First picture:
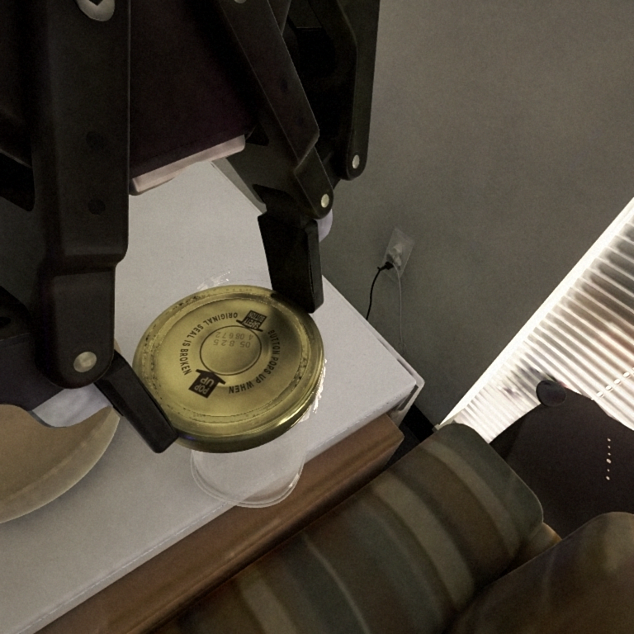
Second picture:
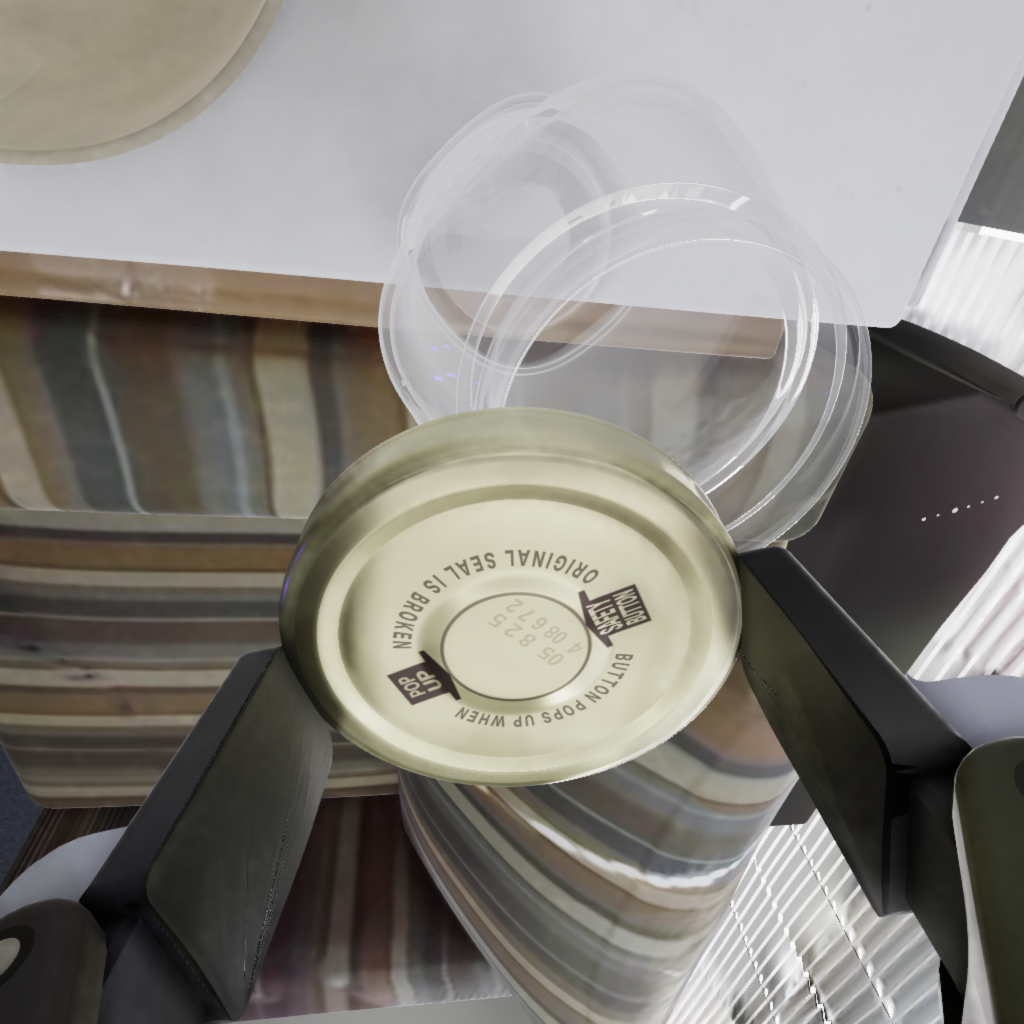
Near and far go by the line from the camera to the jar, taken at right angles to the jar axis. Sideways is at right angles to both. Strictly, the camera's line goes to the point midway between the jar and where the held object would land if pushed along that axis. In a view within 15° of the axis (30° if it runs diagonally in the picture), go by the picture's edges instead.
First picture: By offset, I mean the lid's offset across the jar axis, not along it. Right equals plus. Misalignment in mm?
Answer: -7.8 mm

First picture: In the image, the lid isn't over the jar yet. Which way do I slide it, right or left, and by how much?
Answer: Right, 7.8 mm

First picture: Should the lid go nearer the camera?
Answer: No

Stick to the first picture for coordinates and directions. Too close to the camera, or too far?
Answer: Too close.

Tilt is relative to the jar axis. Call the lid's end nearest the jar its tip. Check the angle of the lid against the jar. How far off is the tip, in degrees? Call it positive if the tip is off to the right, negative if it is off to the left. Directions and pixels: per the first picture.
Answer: +5°

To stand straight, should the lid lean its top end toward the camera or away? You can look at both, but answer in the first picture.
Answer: away

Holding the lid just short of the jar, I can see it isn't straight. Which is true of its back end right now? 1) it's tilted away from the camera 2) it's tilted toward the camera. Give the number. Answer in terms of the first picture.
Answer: 2

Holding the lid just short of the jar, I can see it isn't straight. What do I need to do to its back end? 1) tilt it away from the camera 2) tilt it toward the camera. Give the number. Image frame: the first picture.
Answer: 1
